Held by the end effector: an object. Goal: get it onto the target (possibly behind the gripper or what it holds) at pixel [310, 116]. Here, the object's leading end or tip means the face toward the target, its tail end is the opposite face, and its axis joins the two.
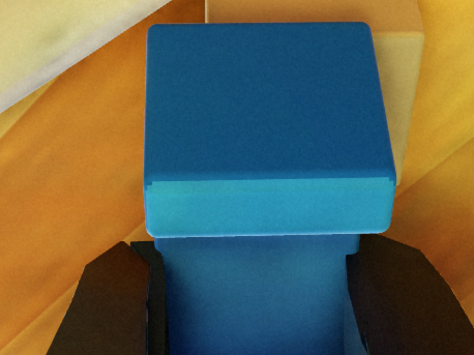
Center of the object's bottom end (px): (254,179)
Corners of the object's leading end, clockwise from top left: (146,17), (370,15), (338,305), (161,310)
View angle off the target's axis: 43 deg
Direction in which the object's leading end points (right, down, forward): [-0.06, -0.71, 0.70]
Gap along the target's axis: 1.7 mm
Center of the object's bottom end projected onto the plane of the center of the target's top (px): (253,171)
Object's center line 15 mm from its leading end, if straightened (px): (260,257)

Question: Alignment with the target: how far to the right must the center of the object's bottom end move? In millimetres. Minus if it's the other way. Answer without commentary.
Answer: 8.9

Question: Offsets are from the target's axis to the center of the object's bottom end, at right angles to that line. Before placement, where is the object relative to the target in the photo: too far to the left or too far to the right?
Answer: It's too far to the left.

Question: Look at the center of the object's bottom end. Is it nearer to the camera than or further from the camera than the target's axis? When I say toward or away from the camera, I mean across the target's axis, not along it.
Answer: Further

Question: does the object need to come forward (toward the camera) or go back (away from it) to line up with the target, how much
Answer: forward, 9.9 mm

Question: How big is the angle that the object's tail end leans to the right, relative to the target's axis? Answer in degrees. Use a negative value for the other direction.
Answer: 0

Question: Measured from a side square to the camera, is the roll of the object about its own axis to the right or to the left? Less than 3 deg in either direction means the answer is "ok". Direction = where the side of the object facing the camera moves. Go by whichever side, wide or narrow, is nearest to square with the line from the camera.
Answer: Right
